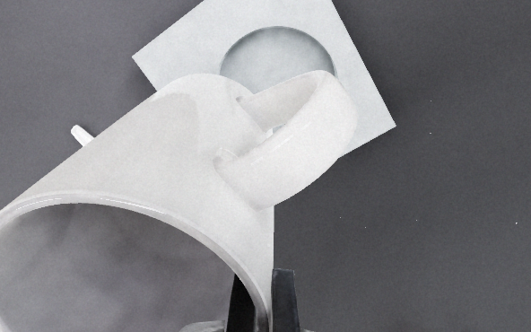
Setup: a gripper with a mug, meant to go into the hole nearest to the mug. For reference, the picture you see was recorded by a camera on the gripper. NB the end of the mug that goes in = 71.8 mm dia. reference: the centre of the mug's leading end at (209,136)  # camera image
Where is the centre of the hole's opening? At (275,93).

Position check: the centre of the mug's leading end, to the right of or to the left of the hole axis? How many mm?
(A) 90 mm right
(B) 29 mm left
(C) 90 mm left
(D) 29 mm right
B
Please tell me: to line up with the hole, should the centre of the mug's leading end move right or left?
right
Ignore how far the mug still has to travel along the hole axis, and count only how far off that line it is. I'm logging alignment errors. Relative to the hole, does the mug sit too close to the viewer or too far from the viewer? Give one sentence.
It sits too far from the viewer.
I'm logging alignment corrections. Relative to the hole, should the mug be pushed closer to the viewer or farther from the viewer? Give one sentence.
It should be pushed closer to the viewer.
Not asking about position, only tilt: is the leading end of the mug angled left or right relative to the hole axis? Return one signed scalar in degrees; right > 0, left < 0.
+1
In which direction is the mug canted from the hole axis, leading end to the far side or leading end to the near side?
near side
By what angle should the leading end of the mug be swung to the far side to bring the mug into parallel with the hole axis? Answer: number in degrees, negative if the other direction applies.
+6
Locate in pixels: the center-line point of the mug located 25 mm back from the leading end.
(199,157)
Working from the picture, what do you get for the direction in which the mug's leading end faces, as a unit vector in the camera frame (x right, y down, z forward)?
[0.13, -0.54, 0.83]
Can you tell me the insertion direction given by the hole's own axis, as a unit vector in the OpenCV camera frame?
[0.08, -0.47, 0.88]
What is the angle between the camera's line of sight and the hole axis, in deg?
13°
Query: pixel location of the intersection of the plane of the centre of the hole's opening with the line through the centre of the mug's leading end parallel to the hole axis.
(218,118)
